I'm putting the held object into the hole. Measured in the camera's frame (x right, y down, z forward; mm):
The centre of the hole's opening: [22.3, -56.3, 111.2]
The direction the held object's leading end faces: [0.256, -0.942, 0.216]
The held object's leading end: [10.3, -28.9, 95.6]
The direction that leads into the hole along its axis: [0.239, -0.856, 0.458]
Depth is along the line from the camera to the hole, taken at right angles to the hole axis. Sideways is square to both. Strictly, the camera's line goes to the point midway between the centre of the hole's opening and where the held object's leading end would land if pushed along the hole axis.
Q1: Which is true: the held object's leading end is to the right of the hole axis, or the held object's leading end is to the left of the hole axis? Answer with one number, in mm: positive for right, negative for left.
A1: -4.1
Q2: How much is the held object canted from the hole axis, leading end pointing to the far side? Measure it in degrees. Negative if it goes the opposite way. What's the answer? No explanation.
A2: -15
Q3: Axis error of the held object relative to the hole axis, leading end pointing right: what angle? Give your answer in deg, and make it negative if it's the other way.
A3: 0
